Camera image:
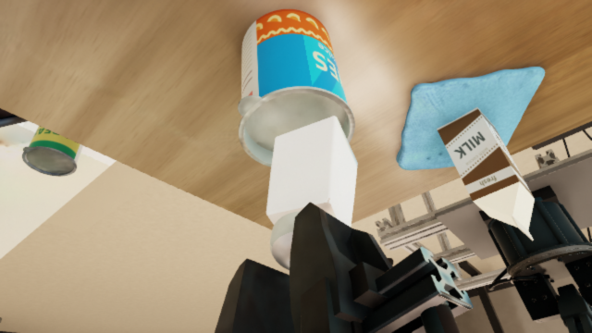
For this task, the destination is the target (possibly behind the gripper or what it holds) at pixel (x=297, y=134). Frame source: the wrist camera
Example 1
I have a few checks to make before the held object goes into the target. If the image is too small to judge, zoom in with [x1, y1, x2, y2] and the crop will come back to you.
[170, 30, 420, 280]
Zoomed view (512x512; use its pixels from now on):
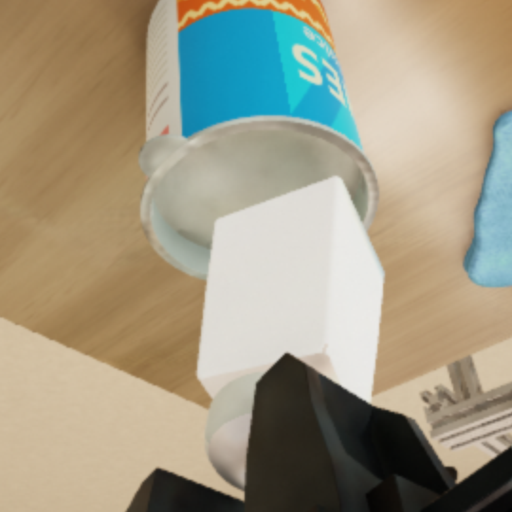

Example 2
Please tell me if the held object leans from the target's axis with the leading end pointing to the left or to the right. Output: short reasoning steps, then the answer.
Leading end at (297, 246)
30 mm back along its center line: (291, 318)
If it were straight, that would be at (313, 341)
The difference has a component of 19.1 px to the left
At about 4.28 px/mm, that's 19.1 / 4.28 = 4.5 mm
Its tail end leans asin(4.5 / 30) = 9° that way, so its leading end points to the right
So: Right

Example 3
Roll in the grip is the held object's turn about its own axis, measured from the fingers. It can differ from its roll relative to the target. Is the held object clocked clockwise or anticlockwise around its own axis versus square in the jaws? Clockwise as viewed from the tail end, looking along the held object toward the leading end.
Clockwise

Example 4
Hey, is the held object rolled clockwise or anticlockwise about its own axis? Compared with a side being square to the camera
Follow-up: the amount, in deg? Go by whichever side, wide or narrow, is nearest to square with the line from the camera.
Anticlockwise, 26°

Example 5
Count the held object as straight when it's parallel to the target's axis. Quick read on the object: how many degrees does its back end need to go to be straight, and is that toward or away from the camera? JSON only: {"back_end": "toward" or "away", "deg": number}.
{"back_end": "away", "deg": 17}

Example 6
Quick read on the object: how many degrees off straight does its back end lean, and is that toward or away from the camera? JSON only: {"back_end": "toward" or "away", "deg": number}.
{"back_end": "toward", "deg": 17}

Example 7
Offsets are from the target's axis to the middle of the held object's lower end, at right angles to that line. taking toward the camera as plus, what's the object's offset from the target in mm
+1.9 mm

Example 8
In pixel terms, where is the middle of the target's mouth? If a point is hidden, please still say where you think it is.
(260, 214)

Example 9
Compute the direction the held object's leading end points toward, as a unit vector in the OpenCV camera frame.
[0.10, -0.60, 0.80]

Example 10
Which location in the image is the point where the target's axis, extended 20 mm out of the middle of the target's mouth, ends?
(267, 269)

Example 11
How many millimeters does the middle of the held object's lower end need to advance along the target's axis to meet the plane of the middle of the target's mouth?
15.2 mm

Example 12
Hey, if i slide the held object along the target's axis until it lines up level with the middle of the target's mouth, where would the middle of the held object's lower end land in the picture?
(291, 204)

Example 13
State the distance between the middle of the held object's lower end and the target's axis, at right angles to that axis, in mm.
8.9 mm
